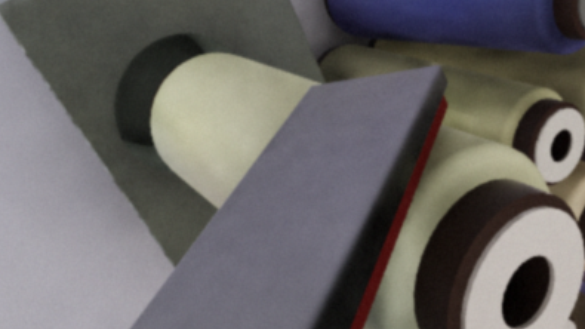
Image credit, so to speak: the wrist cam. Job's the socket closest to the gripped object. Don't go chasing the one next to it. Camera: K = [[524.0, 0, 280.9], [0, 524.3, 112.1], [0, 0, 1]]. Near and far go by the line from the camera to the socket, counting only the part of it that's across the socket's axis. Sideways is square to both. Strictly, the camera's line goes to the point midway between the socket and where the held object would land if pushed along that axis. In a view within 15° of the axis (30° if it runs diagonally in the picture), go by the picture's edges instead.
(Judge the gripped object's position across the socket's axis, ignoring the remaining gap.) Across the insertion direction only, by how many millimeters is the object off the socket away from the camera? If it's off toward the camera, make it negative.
+5.7 mm
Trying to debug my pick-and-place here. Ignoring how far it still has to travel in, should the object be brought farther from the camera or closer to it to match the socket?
Closer
